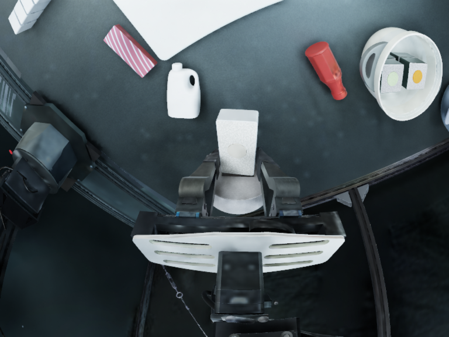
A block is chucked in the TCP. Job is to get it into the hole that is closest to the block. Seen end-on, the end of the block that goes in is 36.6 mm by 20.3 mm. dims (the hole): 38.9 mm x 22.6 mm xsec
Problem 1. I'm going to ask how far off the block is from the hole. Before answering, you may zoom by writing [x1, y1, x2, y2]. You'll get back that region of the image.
[190, 90, 300, 200]
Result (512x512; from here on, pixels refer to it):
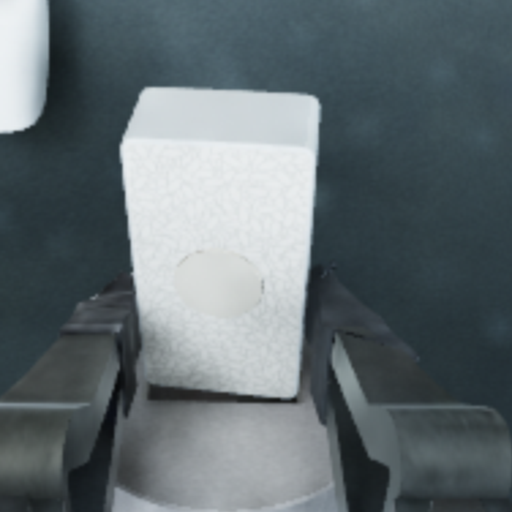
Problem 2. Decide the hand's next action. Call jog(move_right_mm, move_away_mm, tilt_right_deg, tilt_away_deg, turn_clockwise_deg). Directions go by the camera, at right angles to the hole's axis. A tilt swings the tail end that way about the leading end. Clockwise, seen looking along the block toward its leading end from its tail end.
jog(-0.5, -0.1, 1, 0, -7)
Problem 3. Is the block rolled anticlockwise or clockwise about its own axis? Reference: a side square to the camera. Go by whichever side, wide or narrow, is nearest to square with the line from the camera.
Clockwise
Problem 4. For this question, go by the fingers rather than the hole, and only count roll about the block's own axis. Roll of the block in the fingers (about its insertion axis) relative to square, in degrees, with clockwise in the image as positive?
8°
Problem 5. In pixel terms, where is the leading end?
(225,362)
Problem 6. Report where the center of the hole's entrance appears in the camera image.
(223,367)
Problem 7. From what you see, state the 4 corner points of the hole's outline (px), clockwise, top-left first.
(148,332), (300,336), (304,404), (141,400)
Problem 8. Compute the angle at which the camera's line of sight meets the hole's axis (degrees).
42°
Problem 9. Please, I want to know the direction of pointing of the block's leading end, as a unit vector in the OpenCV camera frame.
[0.05, 0.68, 0.73]
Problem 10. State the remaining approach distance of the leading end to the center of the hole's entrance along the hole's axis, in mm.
1.8 mm
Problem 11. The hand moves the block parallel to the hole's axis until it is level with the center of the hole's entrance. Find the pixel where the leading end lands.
(225,366)
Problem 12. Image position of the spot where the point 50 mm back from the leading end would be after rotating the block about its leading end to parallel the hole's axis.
(229,198)
